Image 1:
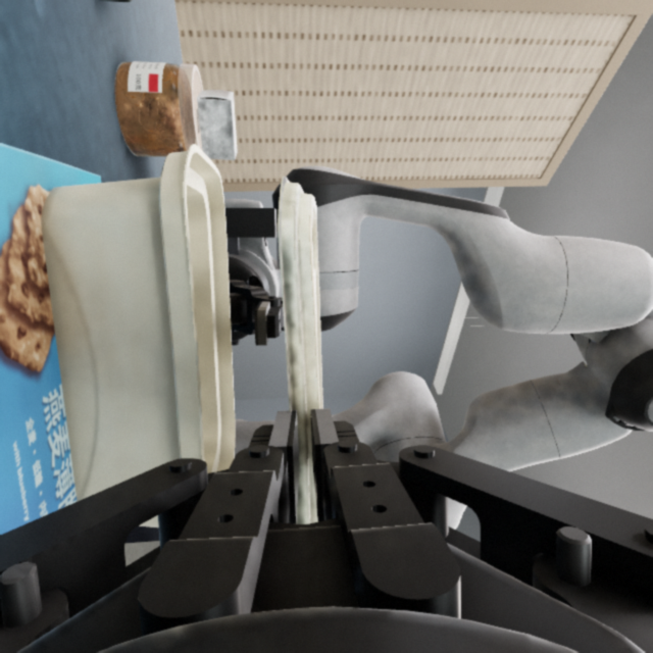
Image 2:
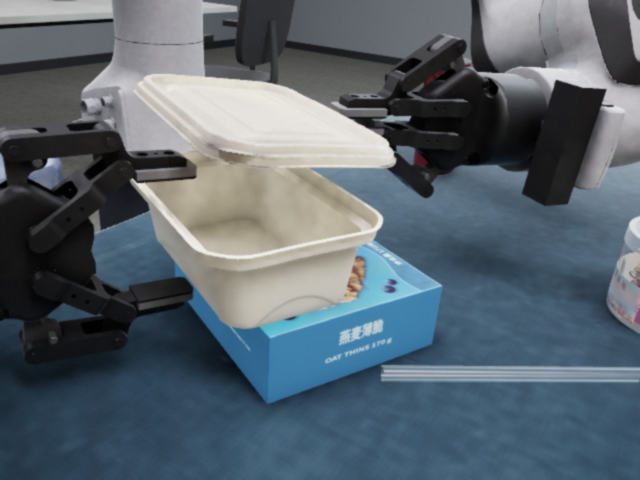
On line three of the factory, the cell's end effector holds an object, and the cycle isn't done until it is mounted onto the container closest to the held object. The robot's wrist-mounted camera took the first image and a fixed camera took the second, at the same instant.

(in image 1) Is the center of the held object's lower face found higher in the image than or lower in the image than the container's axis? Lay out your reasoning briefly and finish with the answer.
Leading end at [297, 385], container at [219, 345]
Gap along the axis ≈ 38.9 mm
Pushed straight on, it lands at [216, 388]
Its miss has a component of 42.6 px down in the image
Scale that way ≈ 2.03 px/mm
Offset = 42.6 / 2.03 = 21.0 mm
=> lower

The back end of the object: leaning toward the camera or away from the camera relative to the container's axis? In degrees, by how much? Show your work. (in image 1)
If it were straight, the object would be seen about 93° from end-on
It's seen about 86° from end-on
Its back end leans 93 - 86 = 7° toward the camera, so its leading end points away from the camera
=> toward, 7 deg

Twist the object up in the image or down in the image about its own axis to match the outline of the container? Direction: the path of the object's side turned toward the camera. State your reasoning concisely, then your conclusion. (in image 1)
Across its leading end, its midline runs from [290, 189] to [304, 553]
Matched to the container, that would run from [289, 188] to [304, 550]
So it's rolled about 2° up in the image
=> down

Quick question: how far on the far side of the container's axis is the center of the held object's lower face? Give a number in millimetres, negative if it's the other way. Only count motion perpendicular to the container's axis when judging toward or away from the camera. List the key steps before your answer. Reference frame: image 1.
Image 1: leading end at [297, 385], container at [219, 345]
Image 2: leading end at [257, 123], container at [245, 189]
Let g be the gap along the axis, d the offset away from image 1's camera, and s the offset downward in image 1
s ≈ 21.0 mm
In image 1 it looks 37.1 mm out along the axis: 0.99 g + 0.13 d - 0.01 s = 37.1
In image 2 it looks 7.2 mm across the axis (right is positive): -0.99 d - 0.16 s = 7.2
Solving: g = 39.1 mm, d = -10.7 mm
=> -10.7
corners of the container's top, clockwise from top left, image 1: [182, 126], [224, 176], [236, 449], [211, 594]
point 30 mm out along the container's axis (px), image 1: [278, 343]
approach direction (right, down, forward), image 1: [-0.99, 0.02, -0.11]
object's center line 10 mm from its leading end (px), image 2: [259, 108]
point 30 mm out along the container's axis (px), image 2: [246, 145]
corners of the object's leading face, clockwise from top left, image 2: [123, 85], [281, 95], [417, 169], [216, 171]
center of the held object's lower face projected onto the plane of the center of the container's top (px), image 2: [256, 177]

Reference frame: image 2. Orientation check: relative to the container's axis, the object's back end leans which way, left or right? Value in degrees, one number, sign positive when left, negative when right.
-6

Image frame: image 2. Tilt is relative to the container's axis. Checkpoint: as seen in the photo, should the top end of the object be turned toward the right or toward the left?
left

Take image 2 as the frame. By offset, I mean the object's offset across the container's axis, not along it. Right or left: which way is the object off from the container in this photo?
It's off to the right.

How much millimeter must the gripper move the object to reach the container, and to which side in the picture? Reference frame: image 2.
7.0 mm to the left
